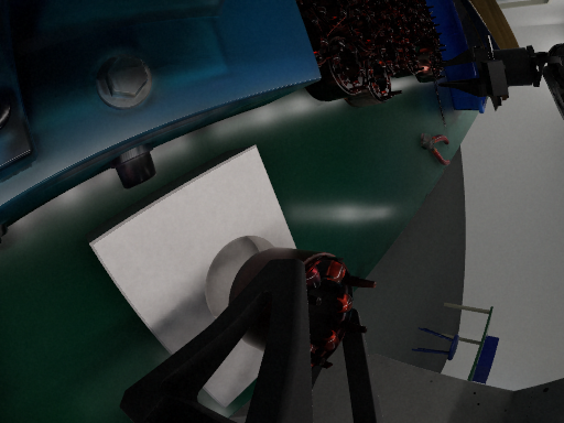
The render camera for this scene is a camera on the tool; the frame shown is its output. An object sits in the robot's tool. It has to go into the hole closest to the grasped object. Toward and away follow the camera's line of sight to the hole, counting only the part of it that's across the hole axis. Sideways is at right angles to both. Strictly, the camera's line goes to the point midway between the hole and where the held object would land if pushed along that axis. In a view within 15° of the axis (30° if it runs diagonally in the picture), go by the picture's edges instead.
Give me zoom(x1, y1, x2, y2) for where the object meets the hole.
zoom(140, 150, 410, 420)
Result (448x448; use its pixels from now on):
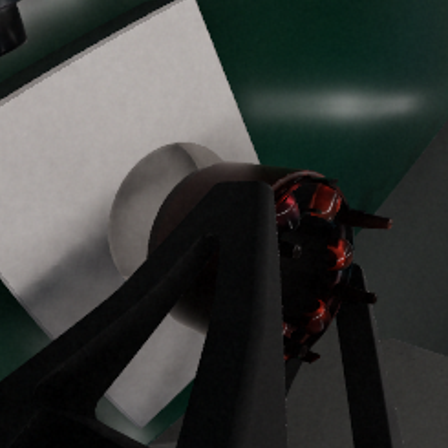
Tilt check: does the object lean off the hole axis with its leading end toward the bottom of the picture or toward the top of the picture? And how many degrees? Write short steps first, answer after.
Leading end at (212,245)
30 mm back along its center line: (298,268)
If it were straight, that would be at (293,276)
The difference has a component of 8.6 px toward the top of the picture
At about 4.06 px/mm, that's 8.6 / 4.06 = 2.1 mm
Its tail end leans asin(2.1 / 30) = 4° that way, so its leading end points toward the bottom of the picture
So: Down, 4 degrees
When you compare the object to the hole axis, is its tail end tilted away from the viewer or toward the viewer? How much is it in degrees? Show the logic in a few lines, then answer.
Leading end at (212,245)
30 mm back along its center line: (298,268)
If it were straight, that would be at (293,276)
The difference has a component of 2.4 px away from the viewer
At about 2.34 px/mm, that's 2.4 / 2.34 = 1.0 mm
Its tail end leans asin(1.0 / 30) = 2° that way, so its leading end points toward the viewer
So: Away, 2 degrees
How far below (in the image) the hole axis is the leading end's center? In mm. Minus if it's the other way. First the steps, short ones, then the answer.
Leading end at (212,245), hole at (179,221)
Gap along the axis ≈ 17.3 mm
Pushed straight in, it lands at (176,230)
Its miss has a component of 8.9 px toward the bottom of the picture
Scale that way ≈ 3.17 px/mm
Offset = 8.9 / 3.17 = 2.8 mm
So: 2.8
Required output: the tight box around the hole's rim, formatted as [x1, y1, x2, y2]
[108, 142, 237, 296]
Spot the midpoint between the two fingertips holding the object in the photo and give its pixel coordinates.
(299,229)
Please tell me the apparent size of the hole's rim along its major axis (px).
158 px
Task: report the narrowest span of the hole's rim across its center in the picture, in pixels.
124 px
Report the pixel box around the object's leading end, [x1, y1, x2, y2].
[147, 165, 264, 320]
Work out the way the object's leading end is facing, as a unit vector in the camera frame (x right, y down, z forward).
[-0.73, 0.00, 0.68]
